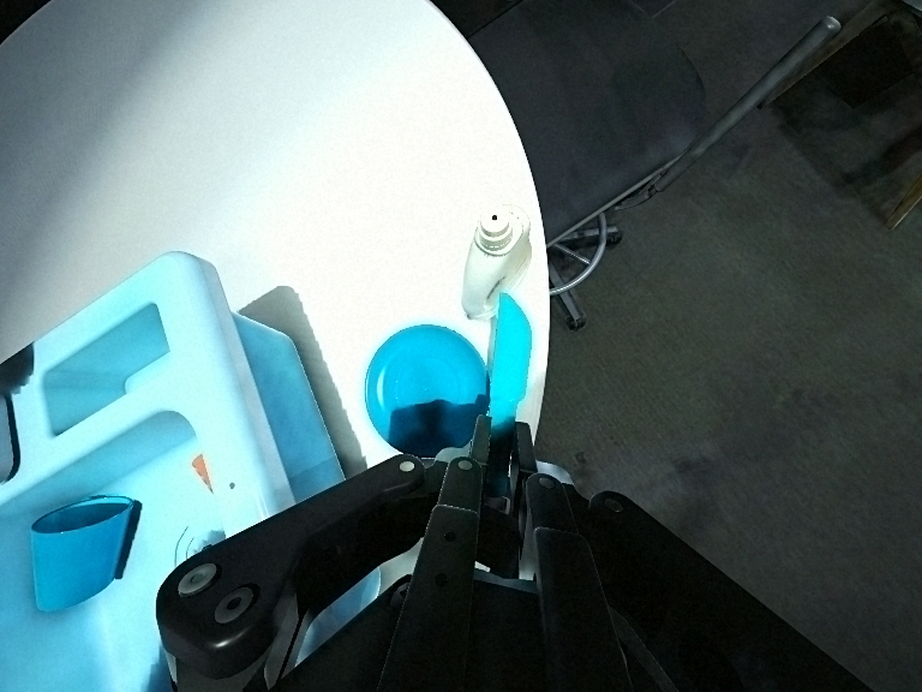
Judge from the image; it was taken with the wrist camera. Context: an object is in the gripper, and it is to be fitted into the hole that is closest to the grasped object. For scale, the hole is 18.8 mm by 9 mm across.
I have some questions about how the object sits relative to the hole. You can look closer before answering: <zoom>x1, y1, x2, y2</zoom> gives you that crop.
<zoom>430, 420, 560, 550</zoom>
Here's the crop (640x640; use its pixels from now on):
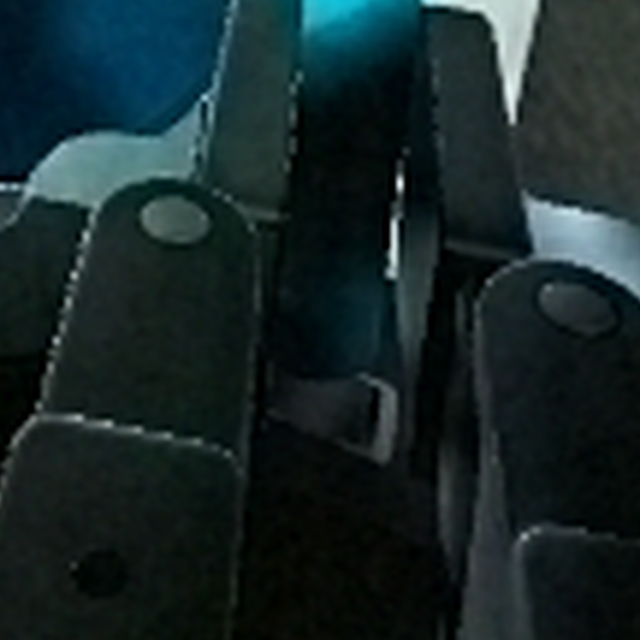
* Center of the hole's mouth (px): (292, 383)
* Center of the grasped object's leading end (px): (311, 373)
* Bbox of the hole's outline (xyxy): [199, 319, 383, 453]
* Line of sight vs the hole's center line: 48 degrees
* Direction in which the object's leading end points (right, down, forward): [-0.07, 0.97, 0.24]
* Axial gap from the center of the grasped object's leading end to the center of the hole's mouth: 1.4 mm
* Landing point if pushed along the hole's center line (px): (307, 383)
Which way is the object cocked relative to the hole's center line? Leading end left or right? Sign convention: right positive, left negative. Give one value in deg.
10
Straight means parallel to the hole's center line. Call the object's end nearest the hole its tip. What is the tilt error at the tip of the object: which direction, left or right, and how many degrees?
Right, 10°
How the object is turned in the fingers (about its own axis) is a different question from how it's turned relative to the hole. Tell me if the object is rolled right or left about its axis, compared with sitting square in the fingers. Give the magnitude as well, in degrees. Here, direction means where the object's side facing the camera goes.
1 degree left
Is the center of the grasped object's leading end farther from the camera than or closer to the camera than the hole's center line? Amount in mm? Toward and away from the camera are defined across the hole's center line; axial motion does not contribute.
0.9 mm farther
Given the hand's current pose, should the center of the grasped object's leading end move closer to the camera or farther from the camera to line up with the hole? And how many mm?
0.9 mm closer
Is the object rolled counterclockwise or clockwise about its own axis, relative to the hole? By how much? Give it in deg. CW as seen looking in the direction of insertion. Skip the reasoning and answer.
5 degrees counterclockwise
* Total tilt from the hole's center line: 10 degrees
